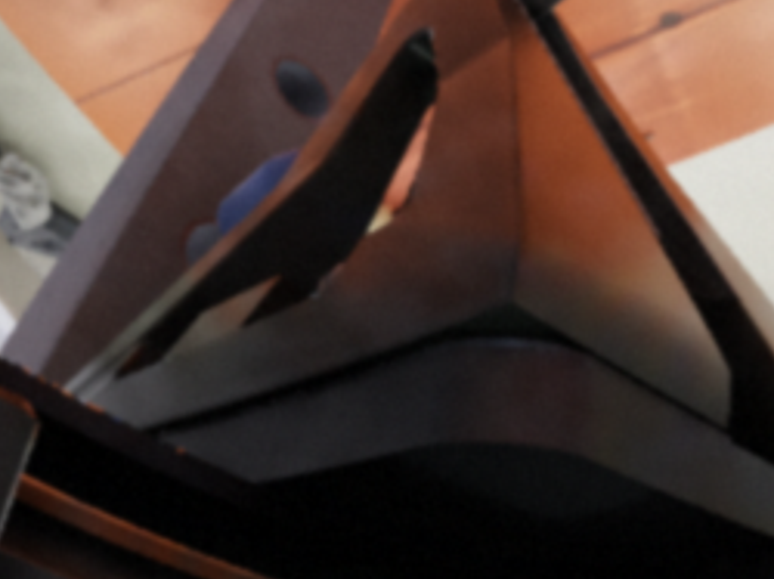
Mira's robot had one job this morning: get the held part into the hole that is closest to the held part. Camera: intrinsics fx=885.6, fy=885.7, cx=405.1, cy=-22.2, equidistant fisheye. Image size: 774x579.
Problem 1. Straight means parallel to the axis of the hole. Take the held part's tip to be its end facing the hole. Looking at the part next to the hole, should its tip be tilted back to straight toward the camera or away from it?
Its tip should be tilted back away from the camera.
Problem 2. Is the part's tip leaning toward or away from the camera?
It's leaning toward the camera.
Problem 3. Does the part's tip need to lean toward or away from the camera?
It needs to lean away from the camera.
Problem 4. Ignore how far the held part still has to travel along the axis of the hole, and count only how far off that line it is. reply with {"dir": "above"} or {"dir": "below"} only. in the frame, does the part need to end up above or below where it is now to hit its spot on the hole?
{"dir": "below"}
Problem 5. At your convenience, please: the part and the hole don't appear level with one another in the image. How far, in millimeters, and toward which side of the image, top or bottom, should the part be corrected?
Toward the bottom, 1.8 mm
